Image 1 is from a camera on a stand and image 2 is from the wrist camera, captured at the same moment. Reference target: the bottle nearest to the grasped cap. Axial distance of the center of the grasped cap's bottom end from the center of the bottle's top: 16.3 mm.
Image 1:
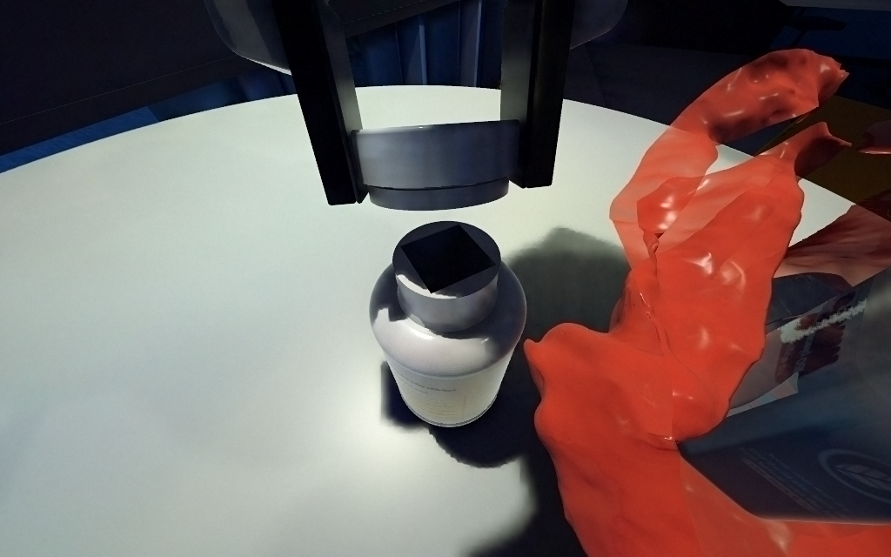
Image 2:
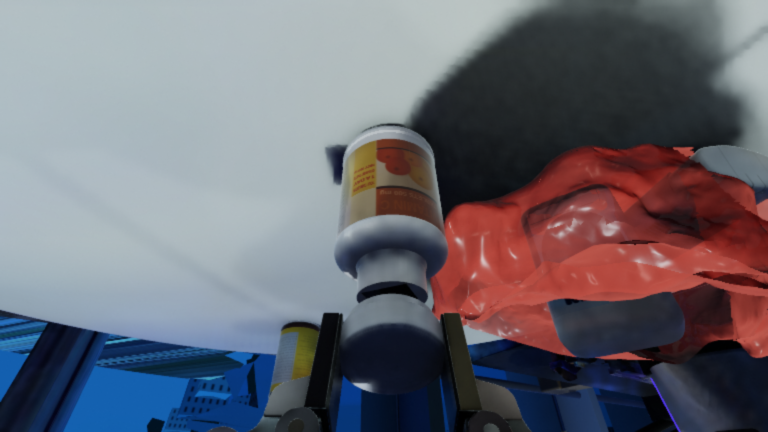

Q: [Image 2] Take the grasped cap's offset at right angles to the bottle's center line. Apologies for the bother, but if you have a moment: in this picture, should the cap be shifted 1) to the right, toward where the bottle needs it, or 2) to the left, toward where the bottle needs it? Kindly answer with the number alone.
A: 1

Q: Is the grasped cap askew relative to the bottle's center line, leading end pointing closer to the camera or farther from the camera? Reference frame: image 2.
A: farther

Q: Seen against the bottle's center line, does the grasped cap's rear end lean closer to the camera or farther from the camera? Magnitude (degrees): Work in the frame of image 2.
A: 21° closer

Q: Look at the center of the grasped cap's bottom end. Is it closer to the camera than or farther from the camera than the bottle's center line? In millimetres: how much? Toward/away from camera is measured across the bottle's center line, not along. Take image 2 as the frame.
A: 7.6 mm closer
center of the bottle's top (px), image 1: (446, 254)
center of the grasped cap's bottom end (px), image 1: (439, 191)
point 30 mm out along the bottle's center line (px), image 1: (444, 154)
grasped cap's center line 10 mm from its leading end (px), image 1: (436, 150)
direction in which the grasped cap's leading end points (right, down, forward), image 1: [0.06, 0.87, 0.49]
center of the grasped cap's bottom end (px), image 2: (391, 327)
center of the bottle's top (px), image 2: (392, 298)
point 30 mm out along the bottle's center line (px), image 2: (394, 369)
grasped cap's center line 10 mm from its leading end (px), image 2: (391, 348)
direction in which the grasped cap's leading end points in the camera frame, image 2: [-0.01, -0.50, 0.87]
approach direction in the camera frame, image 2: [-0.01, -0.77, 0.63]
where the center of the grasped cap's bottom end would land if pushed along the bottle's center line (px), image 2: (390, 290)
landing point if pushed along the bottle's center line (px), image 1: (440, 237)
